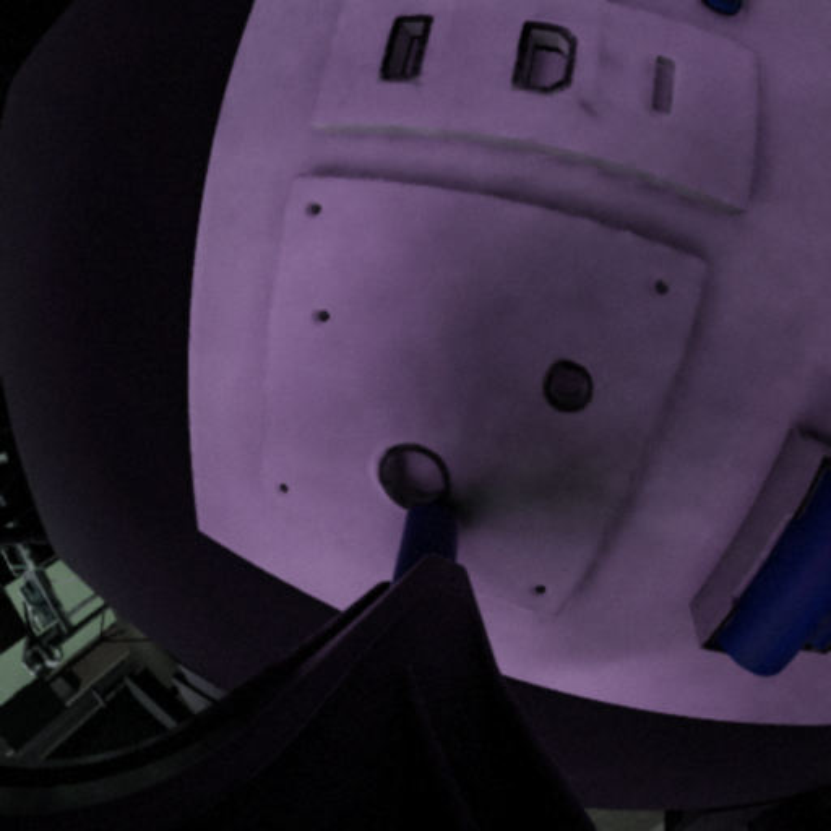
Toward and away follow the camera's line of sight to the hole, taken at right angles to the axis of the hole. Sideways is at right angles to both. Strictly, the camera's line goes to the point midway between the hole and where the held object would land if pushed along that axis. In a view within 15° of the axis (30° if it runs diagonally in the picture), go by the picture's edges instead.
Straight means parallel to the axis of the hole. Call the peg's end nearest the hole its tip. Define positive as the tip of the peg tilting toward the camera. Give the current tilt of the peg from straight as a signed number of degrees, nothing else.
4.5
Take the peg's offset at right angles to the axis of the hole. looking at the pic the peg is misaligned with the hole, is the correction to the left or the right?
to the left
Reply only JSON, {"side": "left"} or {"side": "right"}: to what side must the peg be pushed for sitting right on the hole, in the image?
{"side": "left"}
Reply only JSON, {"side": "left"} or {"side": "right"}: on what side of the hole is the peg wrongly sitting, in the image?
{"side": "right"}
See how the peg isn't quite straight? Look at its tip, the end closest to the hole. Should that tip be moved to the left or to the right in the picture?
Right
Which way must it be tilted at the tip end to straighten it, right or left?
right
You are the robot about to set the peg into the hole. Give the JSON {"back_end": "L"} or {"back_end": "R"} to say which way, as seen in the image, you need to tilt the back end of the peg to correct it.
{"back_end": "L"}
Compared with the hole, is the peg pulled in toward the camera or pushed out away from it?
Pushed out
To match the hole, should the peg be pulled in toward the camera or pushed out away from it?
Pulled in
